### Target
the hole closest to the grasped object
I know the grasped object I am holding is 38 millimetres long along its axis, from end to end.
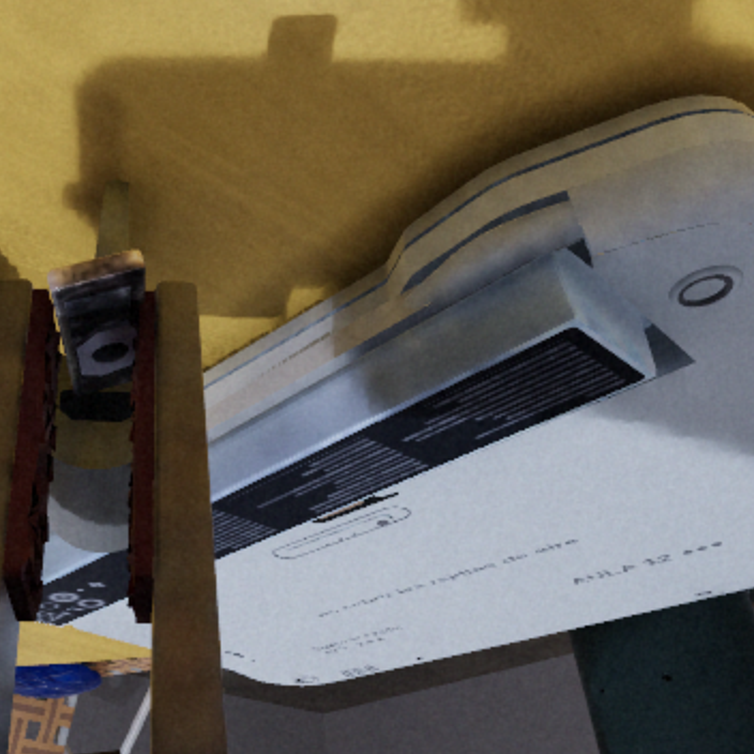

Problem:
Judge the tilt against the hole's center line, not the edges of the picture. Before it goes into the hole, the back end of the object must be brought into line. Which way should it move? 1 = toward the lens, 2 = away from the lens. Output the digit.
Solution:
2
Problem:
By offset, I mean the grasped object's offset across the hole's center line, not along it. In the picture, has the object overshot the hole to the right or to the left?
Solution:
It has overshot to the right.
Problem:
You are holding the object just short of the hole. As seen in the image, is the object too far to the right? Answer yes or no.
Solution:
Yes
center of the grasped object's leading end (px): (107, 381)
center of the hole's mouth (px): (98, 405)
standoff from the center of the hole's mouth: 8 mm
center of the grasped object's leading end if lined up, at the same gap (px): (97, 380)
